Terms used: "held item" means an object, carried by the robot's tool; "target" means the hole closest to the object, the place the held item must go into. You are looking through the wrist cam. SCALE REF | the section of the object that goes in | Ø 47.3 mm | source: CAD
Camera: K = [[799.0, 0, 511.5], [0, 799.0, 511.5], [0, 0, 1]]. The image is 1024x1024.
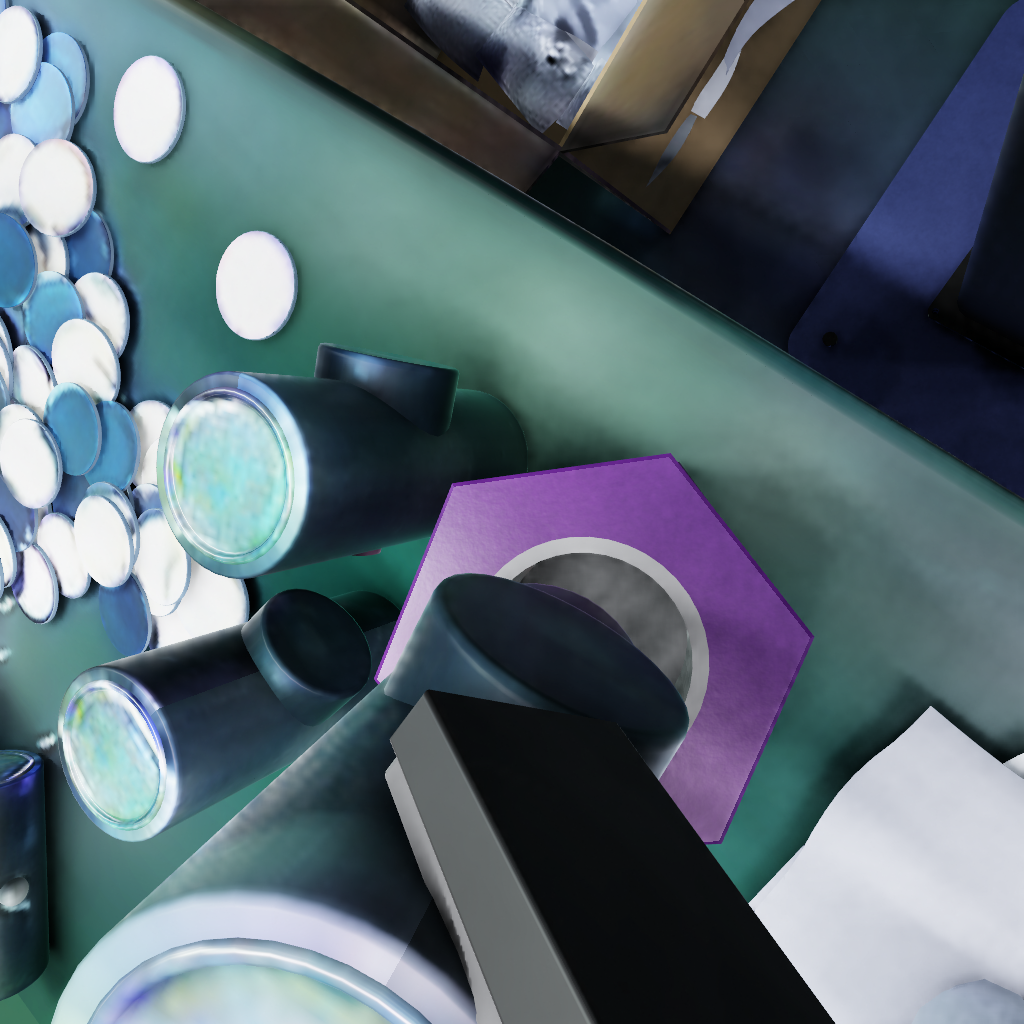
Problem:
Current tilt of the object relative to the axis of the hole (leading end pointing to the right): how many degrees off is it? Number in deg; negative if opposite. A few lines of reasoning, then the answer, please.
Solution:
Leading end at (537, 689)
50 mm back along its center line: (475, 805)
If it were straight, that would be at (489, 766)
The difference has a component of 14.1 px to the left
At about 6.41 px/mm, that's 14.1 / 6.41 = 2.2 mm
Its rear end leans asin(2.2 / 50) = 3° that way, so its leading end points to the right
Answer: +3
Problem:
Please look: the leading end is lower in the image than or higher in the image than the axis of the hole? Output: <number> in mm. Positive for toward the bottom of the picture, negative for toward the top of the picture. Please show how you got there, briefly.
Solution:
Leading end at (537, 689), hole at (583, 659)
Gap along the axis ≈ 13.4 mm
Pushed straight in, it lands at (545, 675)
Its miss has a component of 18.0 px toward the bottom of the picture
Scale that way ≈ 4.34 px/mm
Offset = 18.0 / 4.34 = 4.1 mm
Answer: +4.1
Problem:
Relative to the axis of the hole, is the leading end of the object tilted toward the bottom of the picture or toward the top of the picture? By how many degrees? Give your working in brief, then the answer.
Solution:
Leading end at (537, 689)
50 mm back along its center line: (475, 805)
If it were straight, that would be at (489, 766)
The difference has a component of 40.2 px toward the bottom of the picture
At about 6.5 px/mm, that's 40.2 / 6.5 = 6.2 mm
Its rear end leans asin(6.2 / 50) = 7° that way, so its leading end points toward the top of the picture
Answer: Up, 7°
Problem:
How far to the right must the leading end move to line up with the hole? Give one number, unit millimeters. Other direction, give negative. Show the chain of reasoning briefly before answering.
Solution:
Leading end at (537, 689), hole at (583, 659)
Gap along the axis ≈ 13.4 mm
Pushed straight in, it lands at (545, 675)
Its miss has a component of 37.7 px to the left
Scale that way ≈ 4.34 px/mm
Offset = 37.7 / 4.34 = 8.7 mm
Answer: +8.7
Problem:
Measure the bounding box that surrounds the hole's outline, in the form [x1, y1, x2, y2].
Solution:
[479, 552, 692, 765]
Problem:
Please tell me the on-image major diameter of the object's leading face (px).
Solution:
222 px
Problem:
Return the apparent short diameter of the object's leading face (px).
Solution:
204 px
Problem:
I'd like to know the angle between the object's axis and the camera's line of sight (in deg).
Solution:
23°
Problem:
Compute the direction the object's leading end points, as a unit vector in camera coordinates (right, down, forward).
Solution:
[0.22, -0.14, 0.97]
